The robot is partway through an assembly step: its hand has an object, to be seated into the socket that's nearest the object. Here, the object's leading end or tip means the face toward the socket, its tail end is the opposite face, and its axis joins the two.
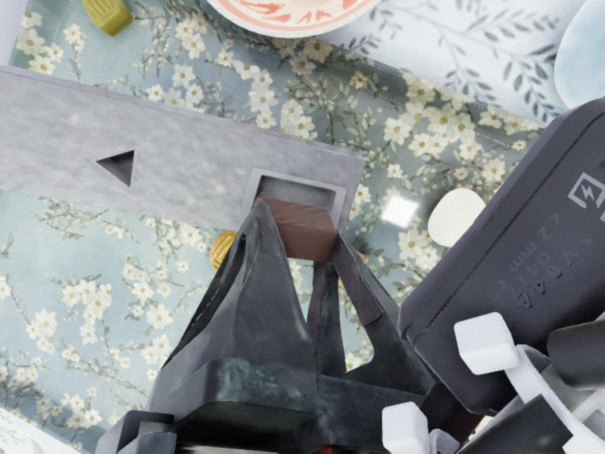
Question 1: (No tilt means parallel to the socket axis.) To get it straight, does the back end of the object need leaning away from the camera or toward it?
Toward the camera
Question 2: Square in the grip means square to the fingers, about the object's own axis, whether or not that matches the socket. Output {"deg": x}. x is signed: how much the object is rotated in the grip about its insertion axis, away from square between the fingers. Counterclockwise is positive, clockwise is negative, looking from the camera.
{"deg": 14}
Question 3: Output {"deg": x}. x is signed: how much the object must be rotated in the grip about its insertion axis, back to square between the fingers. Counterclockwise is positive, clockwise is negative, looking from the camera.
{"deg": -14}
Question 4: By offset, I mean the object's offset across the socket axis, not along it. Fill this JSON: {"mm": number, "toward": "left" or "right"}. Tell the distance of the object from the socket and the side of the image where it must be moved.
{"mm": 5, "toward": "right"}
